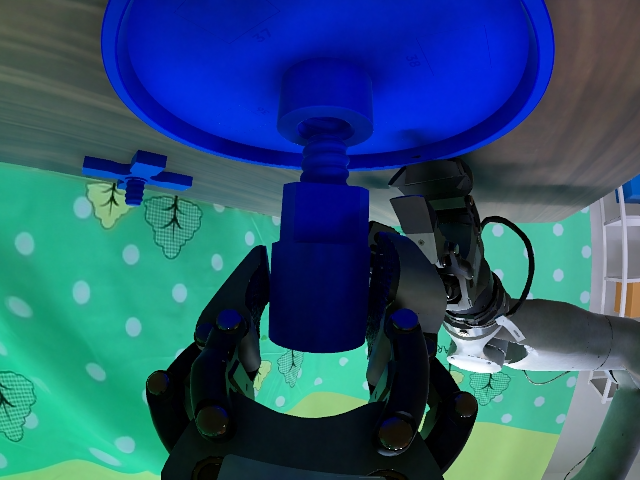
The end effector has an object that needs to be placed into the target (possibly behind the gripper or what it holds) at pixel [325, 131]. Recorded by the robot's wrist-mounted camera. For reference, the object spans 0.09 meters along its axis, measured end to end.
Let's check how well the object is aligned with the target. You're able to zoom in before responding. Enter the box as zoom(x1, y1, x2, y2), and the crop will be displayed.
zoom(230, 70, 490, 330)
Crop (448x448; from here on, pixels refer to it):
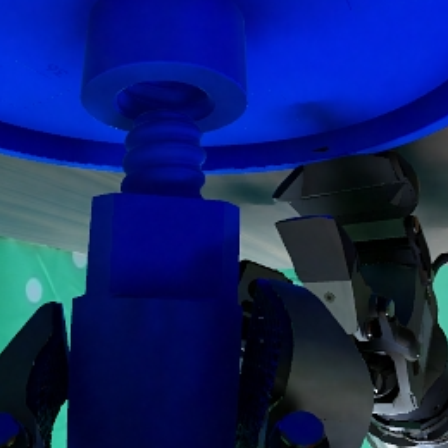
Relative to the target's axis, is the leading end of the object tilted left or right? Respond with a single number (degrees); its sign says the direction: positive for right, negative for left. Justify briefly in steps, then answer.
Leading end at (165, 121)
50 mm back along its center line: (157, 305)
If it were straight, that would be at (159, 306)
The difference has a component of 2.9 px left
At about 3.94 px/mm, that's 2.9 / 3.94 = 0.7 mm
Its rear end leans asin(0.7 / 50) = 1° that way, so its leading end points right
Final answer: +1
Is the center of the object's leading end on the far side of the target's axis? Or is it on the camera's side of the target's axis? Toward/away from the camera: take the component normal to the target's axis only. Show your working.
Leading end at (165, 121), target at (164, 105)
Gap along the axis ≈ 1.7 mm
Pushed straight in, it lands at (165, 116)
Its miss has a component of 11.1 px away from the camera
Scale that way ≈ 1.59 px/mm
Offset = 11.1 / 1.59 = 7.0 mm
Final answer: far side
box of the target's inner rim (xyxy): [115, 81, 214, 125]
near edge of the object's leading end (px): (166, 108)
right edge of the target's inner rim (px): (214, 107)
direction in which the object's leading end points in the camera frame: [0.05, -1.00, 0.07]
